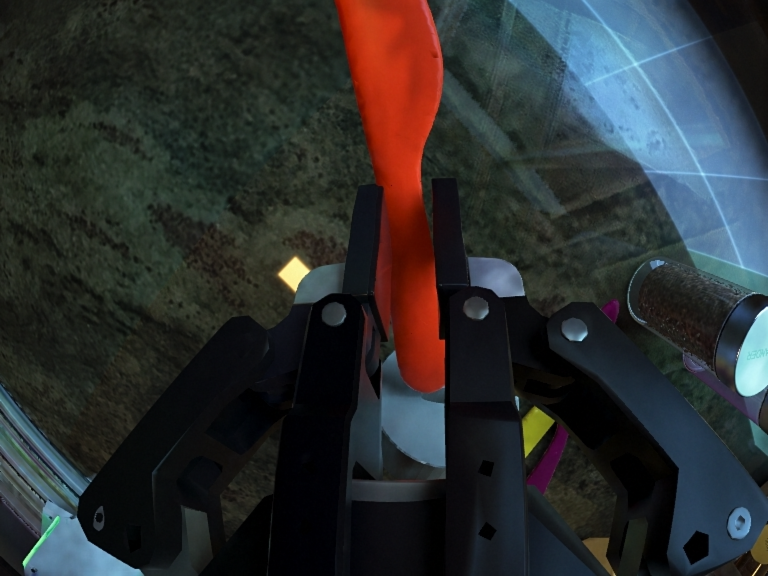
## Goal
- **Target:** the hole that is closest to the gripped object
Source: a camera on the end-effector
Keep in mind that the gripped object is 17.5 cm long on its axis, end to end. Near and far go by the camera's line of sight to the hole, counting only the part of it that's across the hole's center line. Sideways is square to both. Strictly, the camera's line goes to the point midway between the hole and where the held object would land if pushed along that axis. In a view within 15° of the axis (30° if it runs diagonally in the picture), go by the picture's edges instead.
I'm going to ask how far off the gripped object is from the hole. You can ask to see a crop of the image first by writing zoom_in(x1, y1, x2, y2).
zoom_in(370, 220, 600, 450)
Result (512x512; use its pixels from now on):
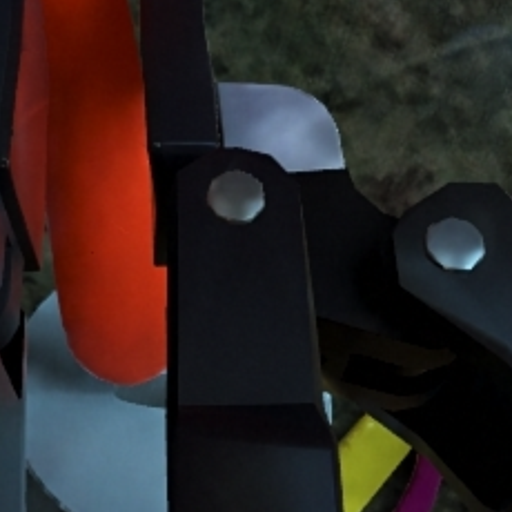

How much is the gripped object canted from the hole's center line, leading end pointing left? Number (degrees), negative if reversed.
-17

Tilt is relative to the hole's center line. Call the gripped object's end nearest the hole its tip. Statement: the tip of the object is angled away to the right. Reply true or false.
true

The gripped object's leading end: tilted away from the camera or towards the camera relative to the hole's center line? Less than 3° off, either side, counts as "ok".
towards

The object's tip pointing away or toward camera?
toward

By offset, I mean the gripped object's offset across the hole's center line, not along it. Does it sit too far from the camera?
No.

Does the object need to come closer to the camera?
No.
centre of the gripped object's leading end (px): [130, 382]
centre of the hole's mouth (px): [174, 391]
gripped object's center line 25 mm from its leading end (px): [117, 284]
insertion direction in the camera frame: [-0.08, 0.67, 0.73]
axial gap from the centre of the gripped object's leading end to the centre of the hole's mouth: 7 mm
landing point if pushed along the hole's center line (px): [123, 400]
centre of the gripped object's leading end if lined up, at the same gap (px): [183, 373]
